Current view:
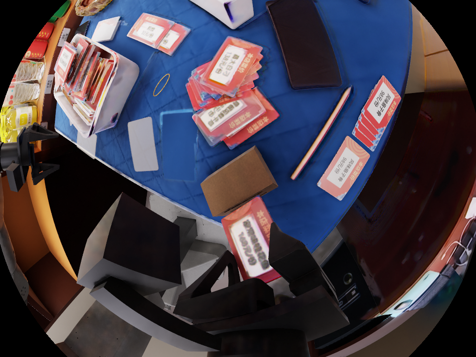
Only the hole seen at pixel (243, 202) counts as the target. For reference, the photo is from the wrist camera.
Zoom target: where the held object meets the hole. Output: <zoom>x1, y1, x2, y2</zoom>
<zoom>150, 170, 290, 310</zoom>
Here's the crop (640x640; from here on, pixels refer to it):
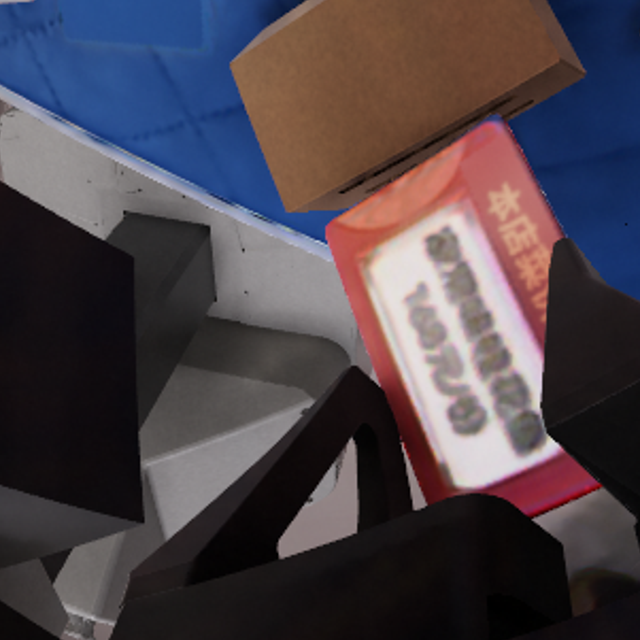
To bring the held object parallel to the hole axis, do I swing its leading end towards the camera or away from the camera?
towards
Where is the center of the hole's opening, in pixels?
(425, 147)
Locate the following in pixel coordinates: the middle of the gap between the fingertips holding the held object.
(467, 327)
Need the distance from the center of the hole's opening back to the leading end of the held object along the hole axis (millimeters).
8.1 mm
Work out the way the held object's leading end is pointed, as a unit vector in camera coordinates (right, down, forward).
[-0.35, -0.73, 0.59]
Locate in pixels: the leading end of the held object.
(407, 172)
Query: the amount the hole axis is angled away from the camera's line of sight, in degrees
78°
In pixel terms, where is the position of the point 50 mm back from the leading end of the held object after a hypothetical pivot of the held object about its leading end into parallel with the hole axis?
(492, 355)
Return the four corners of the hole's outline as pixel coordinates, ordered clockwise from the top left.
(336, 193), (514, 94), (519, 96), (344, 193)
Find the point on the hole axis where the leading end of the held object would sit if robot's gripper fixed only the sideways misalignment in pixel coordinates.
(437, 173)
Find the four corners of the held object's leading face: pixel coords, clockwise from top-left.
(323, 225), (495, 110), (498, 113), (328, 226)
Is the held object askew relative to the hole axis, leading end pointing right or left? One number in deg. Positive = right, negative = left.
1
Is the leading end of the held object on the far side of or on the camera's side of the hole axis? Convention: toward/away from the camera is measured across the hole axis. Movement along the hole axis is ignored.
camera's side
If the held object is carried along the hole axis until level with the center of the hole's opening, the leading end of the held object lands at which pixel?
(394, 143)
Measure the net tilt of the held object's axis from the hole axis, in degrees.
17°
